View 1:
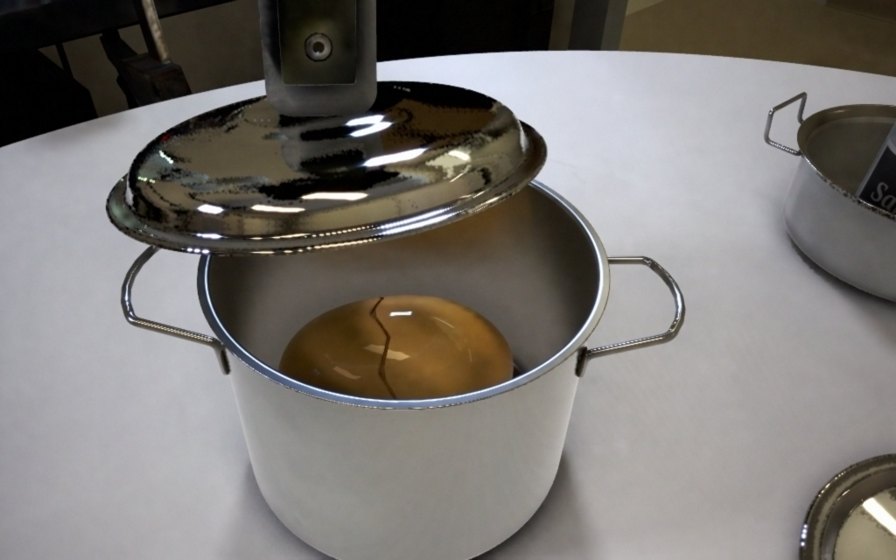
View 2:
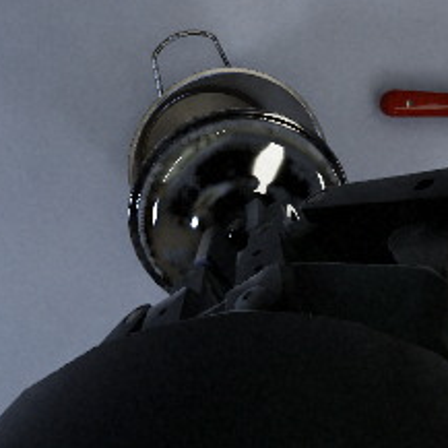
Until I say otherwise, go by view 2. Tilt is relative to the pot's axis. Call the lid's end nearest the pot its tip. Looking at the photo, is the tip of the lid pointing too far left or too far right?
It's pointing too far right.
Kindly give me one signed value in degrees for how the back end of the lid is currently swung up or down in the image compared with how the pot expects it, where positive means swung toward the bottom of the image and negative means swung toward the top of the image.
+11°
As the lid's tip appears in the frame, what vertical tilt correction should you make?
Tip tilted down
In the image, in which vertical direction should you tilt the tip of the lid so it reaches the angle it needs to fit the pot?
Down
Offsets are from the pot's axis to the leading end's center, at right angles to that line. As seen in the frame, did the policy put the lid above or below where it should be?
Below
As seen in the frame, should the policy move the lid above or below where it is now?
Above
